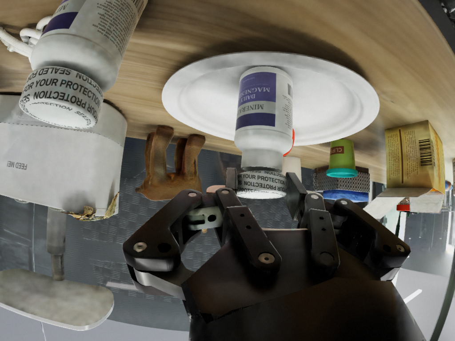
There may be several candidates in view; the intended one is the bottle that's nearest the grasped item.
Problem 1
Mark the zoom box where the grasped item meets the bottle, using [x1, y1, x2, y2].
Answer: [200, 130, 300, 230]
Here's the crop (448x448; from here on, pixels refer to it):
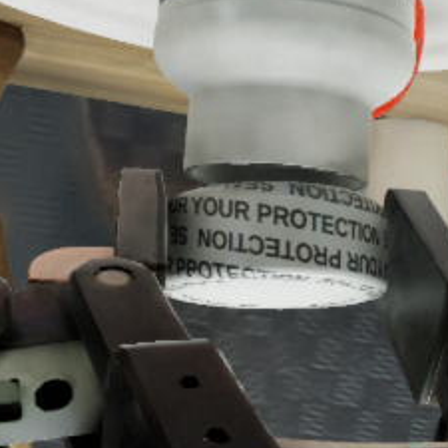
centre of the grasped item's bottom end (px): x=272, y=207
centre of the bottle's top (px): x=275, y=180
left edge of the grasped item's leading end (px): x=161, y=206
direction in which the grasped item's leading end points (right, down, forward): [0.04, -0.97, 0.25]
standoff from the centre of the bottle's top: 4.5 mm
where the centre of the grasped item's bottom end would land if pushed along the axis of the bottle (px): x=274, y=182
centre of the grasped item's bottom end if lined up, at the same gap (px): x=273, y=205
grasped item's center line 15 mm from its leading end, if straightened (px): x=265, y=293

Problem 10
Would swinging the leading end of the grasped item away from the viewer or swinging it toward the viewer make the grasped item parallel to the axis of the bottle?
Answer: toward

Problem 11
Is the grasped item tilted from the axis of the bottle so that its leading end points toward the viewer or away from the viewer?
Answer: away

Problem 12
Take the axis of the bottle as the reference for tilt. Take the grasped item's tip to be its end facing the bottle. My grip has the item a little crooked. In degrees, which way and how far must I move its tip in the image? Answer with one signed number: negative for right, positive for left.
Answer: -4°

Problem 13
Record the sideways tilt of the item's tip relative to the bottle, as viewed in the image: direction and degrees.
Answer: Left, 4°

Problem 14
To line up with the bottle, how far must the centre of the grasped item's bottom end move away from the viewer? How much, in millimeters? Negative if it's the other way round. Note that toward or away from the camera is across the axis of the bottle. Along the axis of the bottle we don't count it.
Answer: -2.4
